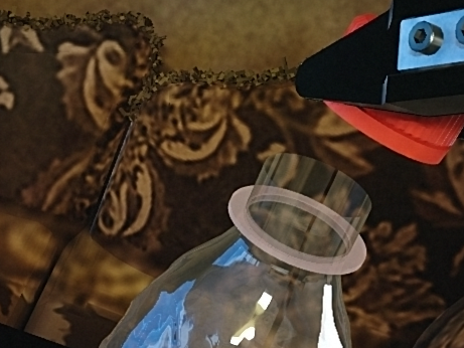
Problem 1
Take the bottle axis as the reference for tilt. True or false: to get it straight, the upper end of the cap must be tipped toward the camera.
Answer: True
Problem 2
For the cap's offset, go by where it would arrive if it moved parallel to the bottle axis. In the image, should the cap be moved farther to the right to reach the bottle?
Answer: No
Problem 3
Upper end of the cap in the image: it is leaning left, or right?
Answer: right
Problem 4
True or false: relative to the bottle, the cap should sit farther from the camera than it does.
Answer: True
